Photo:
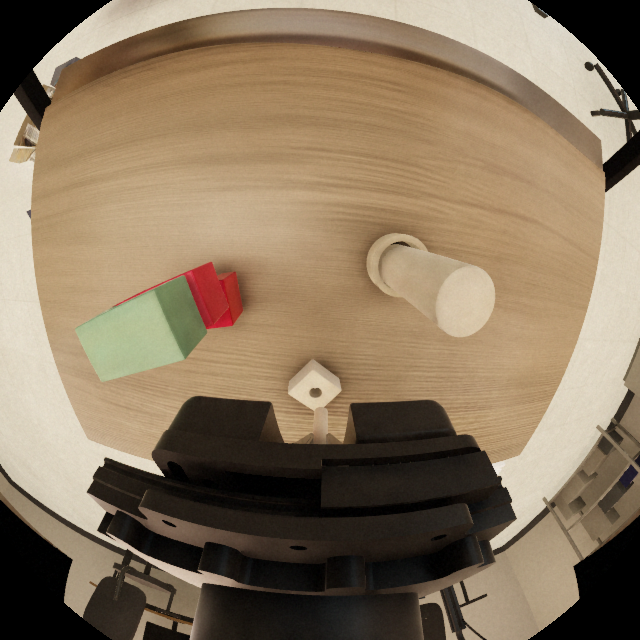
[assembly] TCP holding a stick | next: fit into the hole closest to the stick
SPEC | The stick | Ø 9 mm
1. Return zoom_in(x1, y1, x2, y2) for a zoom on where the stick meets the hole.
zoom_in(270, 360, 370, 460)
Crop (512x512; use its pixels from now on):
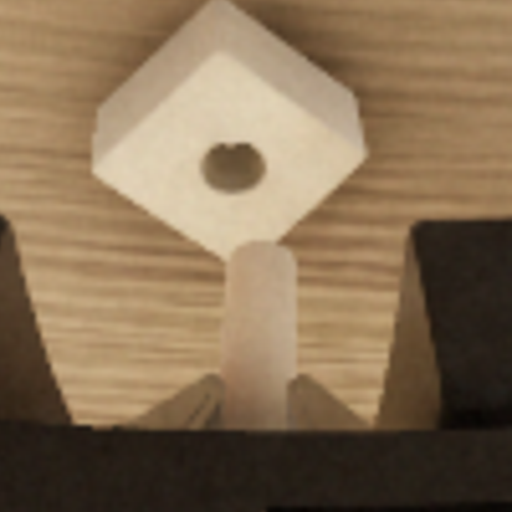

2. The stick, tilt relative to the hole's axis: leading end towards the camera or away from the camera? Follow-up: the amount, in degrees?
0.3° towards

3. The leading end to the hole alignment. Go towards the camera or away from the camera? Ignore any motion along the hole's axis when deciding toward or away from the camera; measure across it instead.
away

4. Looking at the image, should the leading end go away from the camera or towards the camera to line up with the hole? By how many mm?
1.9 mm away

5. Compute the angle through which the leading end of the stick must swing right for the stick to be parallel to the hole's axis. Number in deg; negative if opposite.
-4.1
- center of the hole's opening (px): [233, 169]
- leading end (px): [261, 264]
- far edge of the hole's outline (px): [235, 195]
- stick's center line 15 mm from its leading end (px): [258, 343]
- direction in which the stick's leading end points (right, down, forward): [0.02, -0.36, 0.93]
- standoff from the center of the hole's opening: 24.1 mm
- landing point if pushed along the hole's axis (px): [253, 157]
